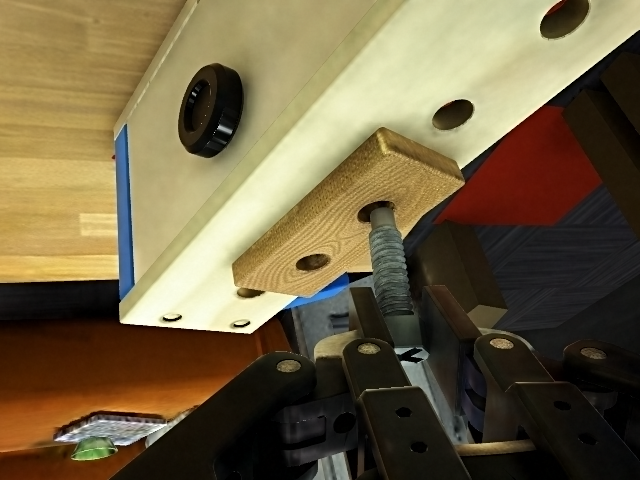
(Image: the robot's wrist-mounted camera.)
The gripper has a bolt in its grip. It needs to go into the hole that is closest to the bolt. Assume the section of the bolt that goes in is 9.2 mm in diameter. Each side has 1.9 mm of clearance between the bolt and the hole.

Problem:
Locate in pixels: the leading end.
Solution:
x=381, y=213
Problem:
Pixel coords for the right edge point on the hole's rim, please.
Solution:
x=394, y=206
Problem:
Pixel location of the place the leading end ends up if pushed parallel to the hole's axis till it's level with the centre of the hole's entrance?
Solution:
x=380, y=209
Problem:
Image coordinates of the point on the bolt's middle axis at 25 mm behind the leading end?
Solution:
x=390, y=276
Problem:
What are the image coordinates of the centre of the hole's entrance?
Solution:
x=376, y=212
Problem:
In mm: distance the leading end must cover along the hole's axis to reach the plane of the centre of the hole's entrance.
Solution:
1.6 mm
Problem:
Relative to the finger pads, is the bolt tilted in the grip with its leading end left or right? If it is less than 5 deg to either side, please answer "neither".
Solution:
neither
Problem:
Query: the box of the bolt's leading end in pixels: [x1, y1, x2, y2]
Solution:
[369, 206, 393, 220]
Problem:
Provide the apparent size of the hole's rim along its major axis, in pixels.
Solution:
37
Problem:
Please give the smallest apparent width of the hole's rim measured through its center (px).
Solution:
19
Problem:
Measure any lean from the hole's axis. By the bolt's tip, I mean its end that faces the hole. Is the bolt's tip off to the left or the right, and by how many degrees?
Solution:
The right, 9°
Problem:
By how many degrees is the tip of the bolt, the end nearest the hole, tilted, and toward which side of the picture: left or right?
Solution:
9° to the right
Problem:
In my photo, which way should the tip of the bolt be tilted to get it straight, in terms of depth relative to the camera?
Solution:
Toward the camera
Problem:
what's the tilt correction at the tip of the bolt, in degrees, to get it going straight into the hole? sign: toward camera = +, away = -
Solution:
+3°
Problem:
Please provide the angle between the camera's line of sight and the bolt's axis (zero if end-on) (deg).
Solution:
56
